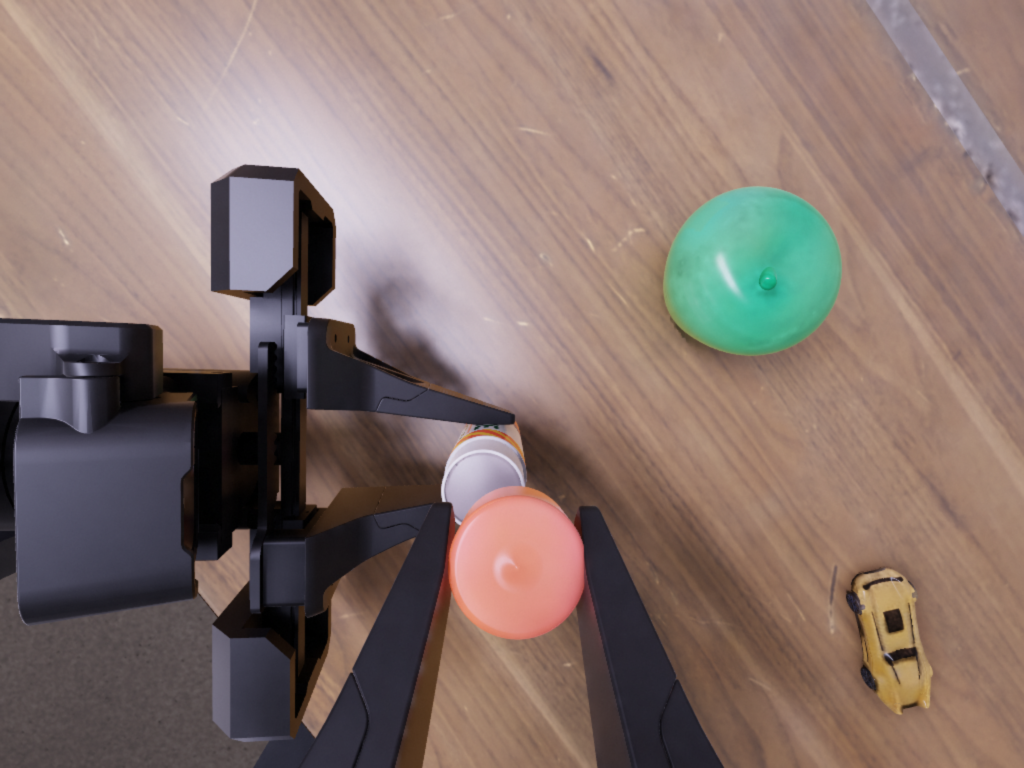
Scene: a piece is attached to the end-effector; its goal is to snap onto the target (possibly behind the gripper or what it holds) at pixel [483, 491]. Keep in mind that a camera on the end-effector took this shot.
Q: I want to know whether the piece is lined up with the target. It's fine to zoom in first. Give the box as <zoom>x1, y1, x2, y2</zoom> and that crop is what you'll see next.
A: <zoom>370, 370, 650, 650</zoom>
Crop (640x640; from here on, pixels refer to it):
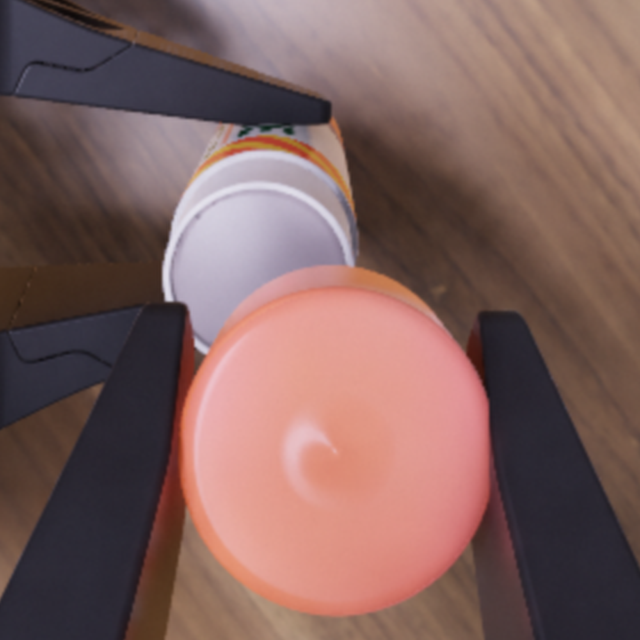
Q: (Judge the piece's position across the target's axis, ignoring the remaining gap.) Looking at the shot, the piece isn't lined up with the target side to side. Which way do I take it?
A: Left
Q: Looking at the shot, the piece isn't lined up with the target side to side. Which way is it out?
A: Right
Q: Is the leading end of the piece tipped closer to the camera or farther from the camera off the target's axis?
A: farther
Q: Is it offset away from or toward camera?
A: Away
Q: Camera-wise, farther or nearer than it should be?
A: Farther
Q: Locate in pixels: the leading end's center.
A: [332, 398]
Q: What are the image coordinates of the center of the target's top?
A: [259, 277]
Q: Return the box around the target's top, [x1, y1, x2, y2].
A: [162, 182, 355, 371]
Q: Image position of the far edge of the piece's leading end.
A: [328, 536]
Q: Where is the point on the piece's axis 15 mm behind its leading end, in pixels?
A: [335, 428]
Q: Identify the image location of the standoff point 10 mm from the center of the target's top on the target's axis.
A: [255, 300]
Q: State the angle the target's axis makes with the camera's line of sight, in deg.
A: 16
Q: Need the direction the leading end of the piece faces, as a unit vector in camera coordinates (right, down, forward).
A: [-0.01, 0.12, 0.99]
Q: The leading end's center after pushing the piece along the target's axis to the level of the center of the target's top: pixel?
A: [327, 313]
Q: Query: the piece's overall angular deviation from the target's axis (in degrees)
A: 11
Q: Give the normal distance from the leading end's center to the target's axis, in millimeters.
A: 10.0
